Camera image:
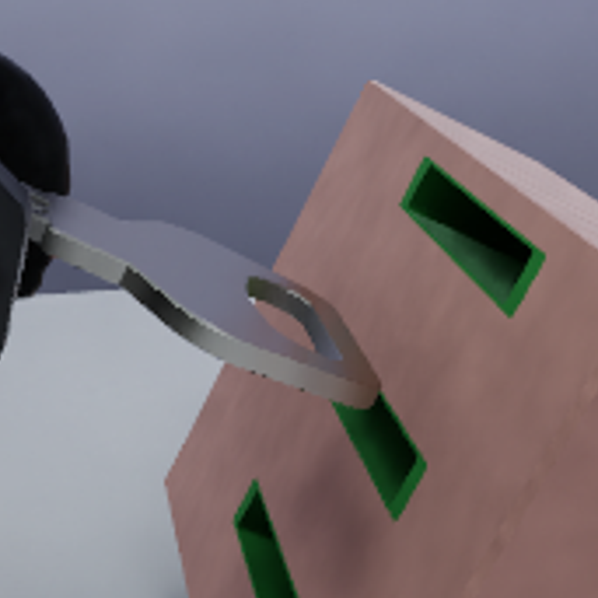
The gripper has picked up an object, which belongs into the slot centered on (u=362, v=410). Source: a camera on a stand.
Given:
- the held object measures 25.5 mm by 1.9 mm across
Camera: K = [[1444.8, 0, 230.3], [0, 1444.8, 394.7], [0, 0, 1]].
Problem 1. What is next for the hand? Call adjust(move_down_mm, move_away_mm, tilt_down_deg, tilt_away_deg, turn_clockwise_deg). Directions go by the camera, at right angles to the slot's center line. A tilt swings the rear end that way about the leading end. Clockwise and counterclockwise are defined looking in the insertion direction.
adjust(3.7, 6.8, 0, 0, -1)
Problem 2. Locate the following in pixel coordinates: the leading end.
[354, 354]
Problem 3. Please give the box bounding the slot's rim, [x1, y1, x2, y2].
[318, 331, 418, 506]
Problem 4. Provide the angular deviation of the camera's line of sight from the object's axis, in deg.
70
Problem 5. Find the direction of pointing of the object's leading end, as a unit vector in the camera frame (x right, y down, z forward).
[0.89, 0.37, 0.28]
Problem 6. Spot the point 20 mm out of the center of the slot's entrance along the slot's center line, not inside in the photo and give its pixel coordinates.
[139, 315]
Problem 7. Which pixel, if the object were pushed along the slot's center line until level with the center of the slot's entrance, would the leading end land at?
[410, 379]
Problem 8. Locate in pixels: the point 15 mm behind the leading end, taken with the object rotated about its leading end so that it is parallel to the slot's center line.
[175, 277]
